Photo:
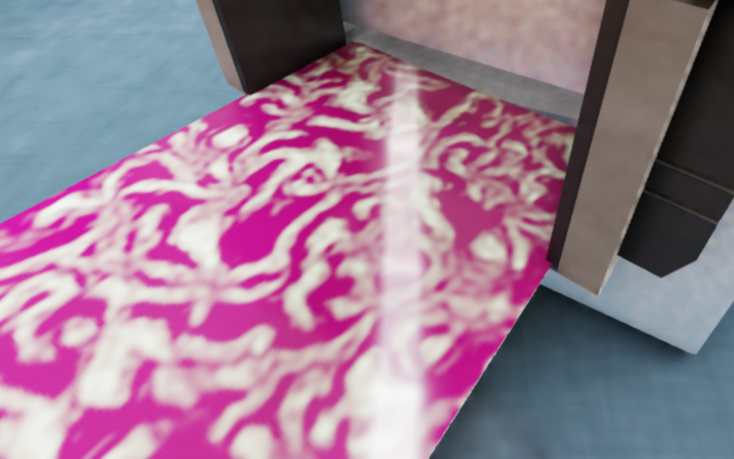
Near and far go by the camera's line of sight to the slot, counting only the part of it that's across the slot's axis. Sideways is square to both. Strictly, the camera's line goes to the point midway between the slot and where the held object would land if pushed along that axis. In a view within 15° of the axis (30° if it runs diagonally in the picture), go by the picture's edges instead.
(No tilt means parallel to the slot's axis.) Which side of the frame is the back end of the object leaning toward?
Left
